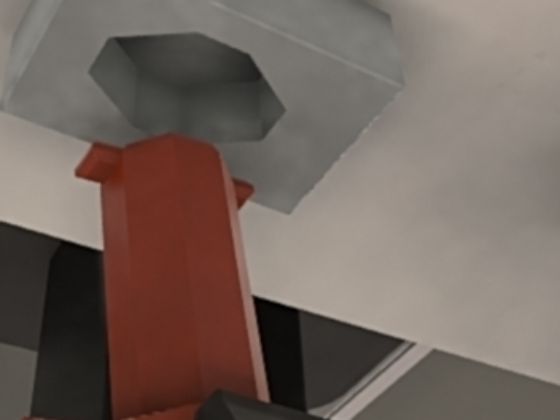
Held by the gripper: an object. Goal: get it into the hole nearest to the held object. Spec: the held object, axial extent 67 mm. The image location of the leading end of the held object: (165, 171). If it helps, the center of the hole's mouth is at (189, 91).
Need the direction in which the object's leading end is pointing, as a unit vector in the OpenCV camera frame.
[-0.14, -0.76, 0.63]
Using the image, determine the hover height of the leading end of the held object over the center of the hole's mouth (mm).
8.3 mm
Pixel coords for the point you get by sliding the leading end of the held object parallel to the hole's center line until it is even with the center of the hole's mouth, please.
(166, 135)
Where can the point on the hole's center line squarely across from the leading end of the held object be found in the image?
(189, 127)
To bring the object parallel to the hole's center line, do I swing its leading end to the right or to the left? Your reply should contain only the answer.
right
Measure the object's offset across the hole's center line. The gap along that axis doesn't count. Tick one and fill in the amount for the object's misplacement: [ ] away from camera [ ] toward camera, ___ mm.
Away from camera, 10.0 mm
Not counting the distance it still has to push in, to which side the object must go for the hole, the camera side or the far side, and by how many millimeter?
To the camera side, 10.0 mm.
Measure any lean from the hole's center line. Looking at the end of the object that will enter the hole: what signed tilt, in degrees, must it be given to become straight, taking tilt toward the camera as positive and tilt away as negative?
-3°
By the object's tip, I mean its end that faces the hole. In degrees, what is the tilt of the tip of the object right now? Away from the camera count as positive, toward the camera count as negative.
-3°
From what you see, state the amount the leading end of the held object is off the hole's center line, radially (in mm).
10.7 mm
